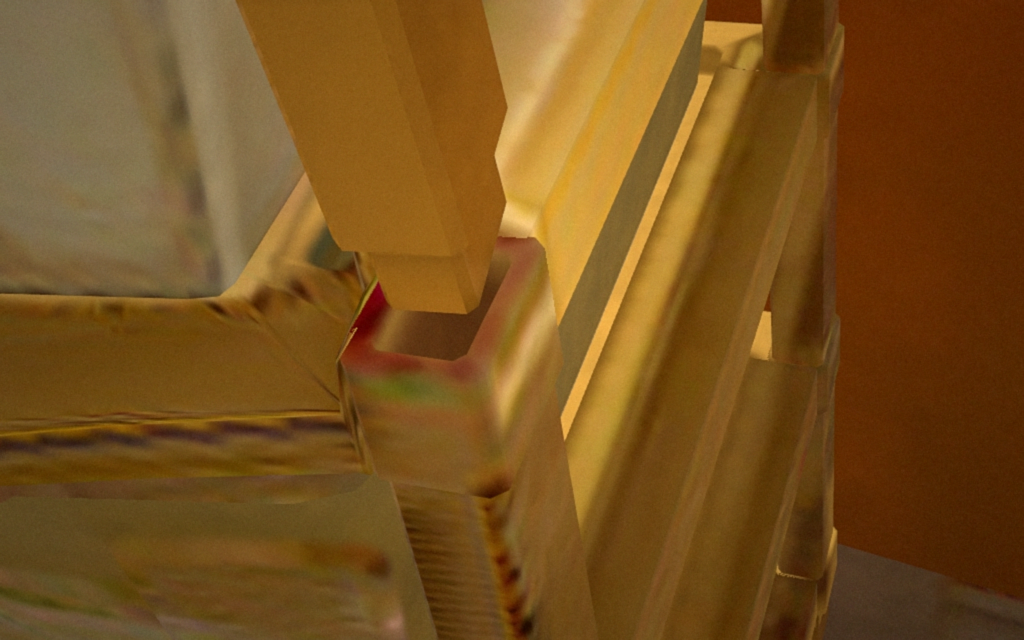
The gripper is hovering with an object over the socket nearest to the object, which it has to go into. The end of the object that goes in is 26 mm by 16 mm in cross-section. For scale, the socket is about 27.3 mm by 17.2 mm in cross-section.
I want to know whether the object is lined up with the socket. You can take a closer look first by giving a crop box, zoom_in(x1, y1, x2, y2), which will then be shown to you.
zoom_in(130, 0, 700, 570)
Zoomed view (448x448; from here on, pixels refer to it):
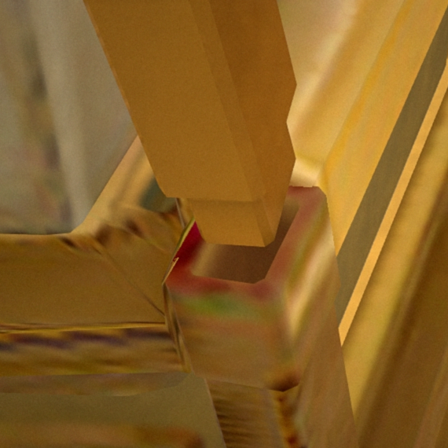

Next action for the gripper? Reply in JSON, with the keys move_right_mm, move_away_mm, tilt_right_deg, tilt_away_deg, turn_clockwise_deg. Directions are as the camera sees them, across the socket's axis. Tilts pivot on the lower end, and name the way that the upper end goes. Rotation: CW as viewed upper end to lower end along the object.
{"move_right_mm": -2.5, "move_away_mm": -6.5, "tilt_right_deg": 4, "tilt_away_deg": 9, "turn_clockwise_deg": 6}

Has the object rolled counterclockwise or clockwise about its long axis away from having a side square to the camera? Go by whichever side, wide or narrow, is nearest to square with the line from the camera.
clockwise

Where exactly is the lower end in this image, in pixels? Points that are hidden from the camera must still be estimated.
[249, 196]

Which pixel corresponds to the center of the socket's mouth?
[246, 235]

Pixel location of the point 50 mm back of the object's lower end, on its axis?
[193, 21]

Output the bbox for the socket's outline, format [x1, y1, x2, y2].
[185, 190, 304, 285]

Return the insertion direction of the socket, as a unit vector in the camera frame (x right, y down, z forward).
[0.14, 0.73, 0.67]

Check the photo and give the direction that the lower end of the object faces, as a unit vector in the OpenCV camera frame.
[0.17, 0.60, 0.78]

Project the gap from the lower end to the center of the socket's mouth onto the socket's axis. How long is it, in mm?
5.0 mm

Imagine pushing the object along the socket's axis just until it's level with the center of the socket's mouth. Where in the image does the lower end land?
[253, 214]
